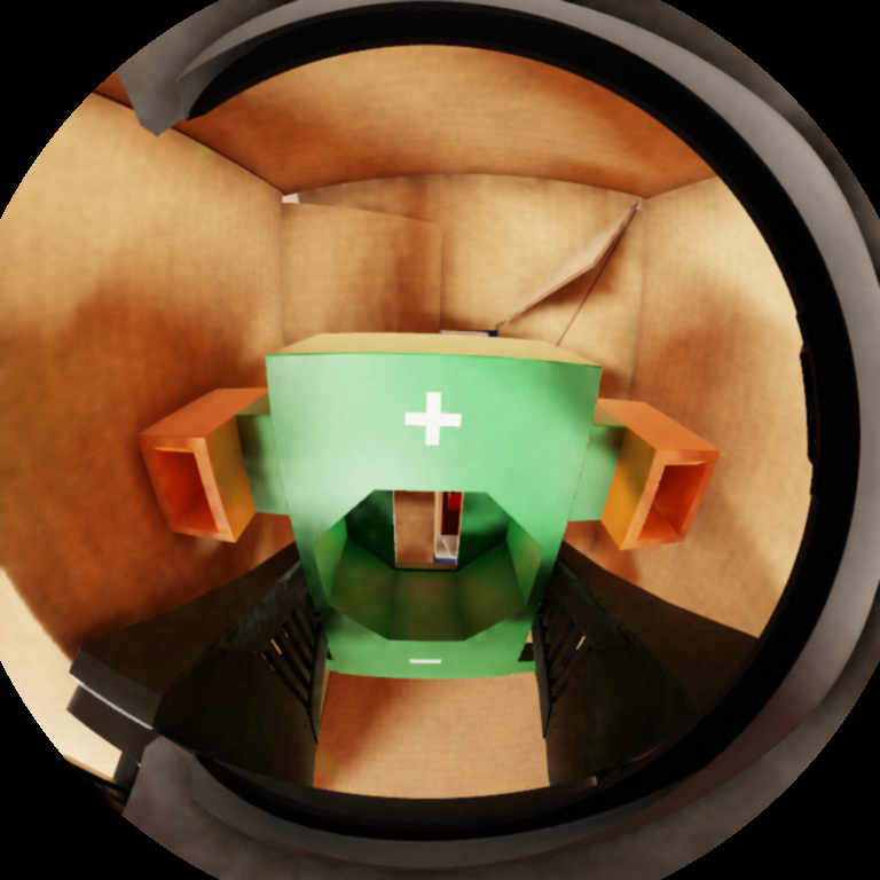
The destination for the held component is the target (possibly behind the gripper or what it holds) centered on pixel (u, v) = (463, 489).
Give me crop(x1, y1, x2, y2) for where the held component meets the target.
crop(160, 240, 630, 710)
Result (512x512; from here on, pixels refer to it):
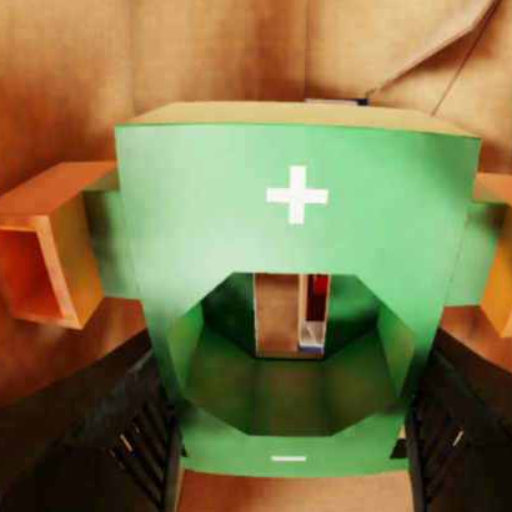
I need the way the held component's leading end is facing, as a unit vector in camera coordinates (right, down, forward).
[-0.03, -0.40, 0.92]
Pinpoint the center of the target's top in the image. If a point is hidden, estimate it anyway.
(329, 271)
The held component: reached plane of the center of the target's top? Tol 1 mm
no
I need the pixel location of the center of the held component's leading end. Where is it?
(291, 288)
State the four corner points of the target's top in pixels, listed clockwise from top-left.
(308, 209), (359, 210), (347, 322), (303, 322)
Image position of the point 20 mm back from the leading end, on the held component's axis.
(291, 336)
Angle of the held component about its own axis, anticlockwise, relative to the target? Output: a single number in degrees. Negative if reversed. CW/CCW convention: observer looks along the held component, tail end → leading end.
-1
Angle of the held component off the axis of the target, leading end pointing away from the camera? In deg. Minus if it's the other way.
-1
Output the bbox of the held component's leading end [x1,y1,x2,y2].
[174, 102, 419, 399]
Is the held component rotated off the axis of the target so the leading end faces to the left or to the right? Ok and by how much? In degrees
0°
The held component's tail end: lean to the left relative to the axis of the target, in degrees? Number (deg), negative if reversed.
0
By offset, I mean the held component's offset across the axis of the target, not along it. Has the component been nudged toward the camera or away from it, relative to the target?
Toward it
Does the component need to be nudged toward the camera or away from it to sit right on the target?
Away from it
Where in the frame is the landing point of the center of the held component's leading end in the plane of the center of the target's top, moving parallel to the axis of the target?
(291, 262)
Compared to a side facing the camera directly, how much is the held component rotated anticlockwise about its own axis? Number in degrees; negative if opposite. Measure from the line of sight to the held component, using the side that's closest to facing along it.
-1
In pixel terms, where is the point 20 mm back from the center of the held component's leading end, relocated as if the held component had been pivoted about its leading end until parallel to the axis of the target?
(290, 335)
